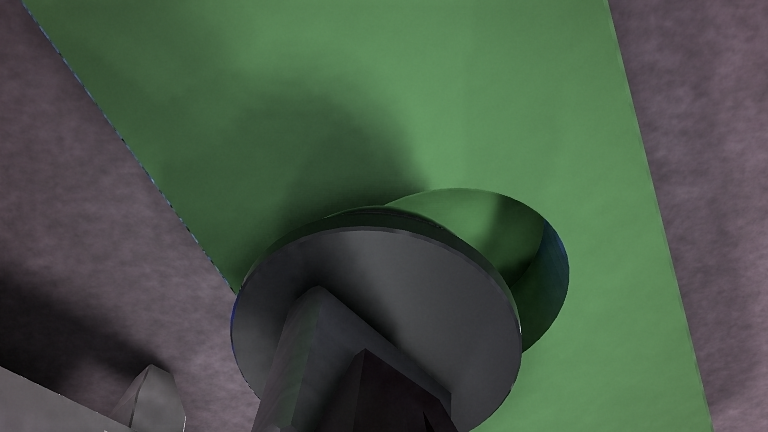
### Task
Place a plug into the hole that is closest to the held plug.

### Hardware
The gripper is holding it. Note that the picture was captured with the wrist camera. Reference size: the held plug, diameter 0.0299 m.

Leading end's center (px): (384, 282)
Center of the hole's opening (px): (444, 294)
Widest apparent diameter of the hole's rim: 255 px
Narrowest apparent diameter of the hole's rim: 190 px
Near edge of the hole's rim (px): (427, 190)
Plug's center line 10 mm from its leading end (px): (375, 339)
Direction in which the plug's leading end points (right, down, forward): [0.09, -0.52, 0.85]
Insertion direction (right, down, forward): [-0.09, -0.57, 0.81]
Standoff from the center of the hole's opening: 4.3 mm
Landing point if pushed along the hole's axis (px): (380, 259)

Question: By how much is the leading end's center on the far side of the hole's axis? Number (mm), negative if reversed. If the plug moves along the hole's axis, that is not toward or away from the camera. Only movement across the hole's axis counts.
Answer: -7.3

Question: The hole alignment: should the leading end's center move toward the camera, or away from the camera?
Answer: Away

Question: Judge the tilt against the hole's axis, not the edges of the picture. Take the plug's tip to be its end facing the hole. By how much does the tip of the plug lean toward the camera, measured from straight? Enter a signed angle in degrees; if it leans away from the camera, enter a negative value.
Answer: -6°

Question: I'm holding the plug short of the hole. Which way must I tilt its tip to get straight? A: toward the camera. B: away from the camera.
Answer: A

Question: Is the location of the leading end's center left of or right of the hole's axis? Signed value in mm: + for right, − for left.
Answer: -6.9

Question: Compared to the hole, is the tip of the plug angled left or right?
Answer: Right.

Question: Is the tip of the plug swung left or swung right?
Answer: It's swung right.
